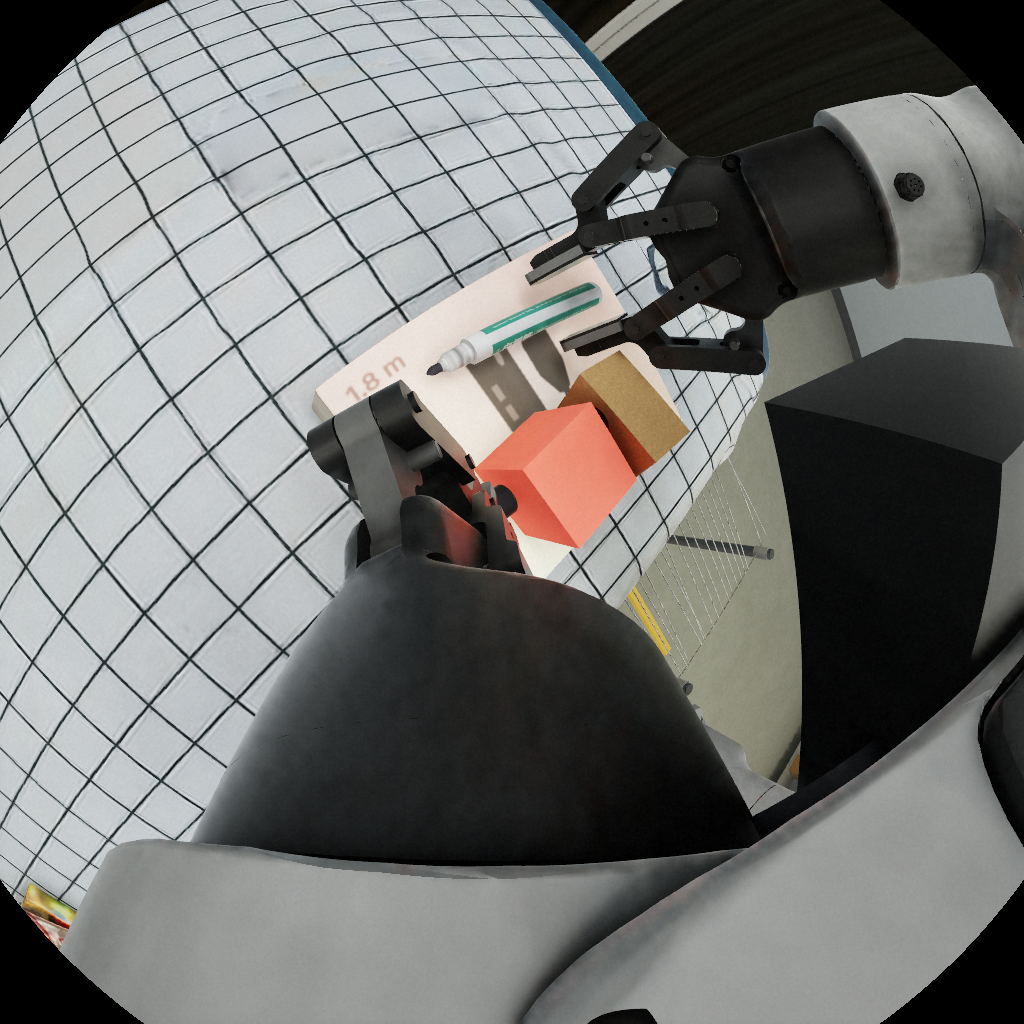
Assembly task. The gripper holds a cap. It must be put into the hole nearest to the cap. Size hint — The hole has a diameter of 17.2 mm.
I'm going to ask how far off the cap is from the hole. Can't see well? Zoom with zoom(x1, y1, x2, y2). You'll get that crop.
zoom(480, 390, 640, 550)
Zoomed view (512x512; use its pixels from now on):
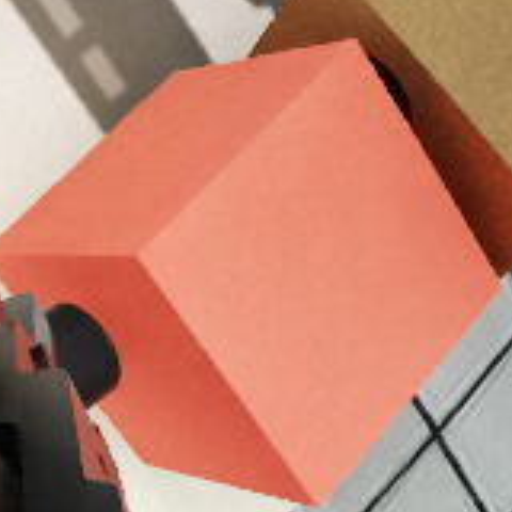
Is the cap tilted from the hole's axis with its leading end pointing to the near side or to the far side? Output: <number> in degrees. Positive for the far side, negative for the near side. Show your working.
Leading end at (83, 347)
10 mm back along its center line: (34, 382)
If it were straight, that would be at (32, 385)
The difference has a component of 3.6 px to the near side
At about 2.32 px/mm, that's 3.6 / 2.32 = 1.6 mm
Its tail end leans asin(1.6 / 10) = 9° that way, so its leading end points to the far side
Answer: 9
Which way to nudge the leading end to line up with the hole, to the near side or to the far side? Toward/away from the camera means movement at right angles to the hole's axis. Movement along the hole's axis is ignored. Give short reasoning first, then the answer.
Leading end at (83, 347), hole at (371, 99)
Gap along the axis ≈ 61.9 mm
Pushed straight in, it lands at (359, 143)
Its miss has a component of 36.1 px to the far side
Scale that way ≈ 3.61 px/mm
Offset = 36.1 / 3.61 = 10.0 mm
Answer: near side
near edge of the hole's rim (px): (397, 79)
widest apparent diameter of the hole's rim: 106 px
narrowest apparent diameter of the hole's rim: 64 px
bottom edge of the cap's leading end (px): (114, 390)
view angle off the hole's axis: 52 degrees
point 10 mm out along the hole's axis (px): (330, 128)
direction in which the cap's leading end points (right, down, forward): [0.69, -0.52, 0.51]
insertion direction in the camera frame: [0.74, -0.56, 0.37]
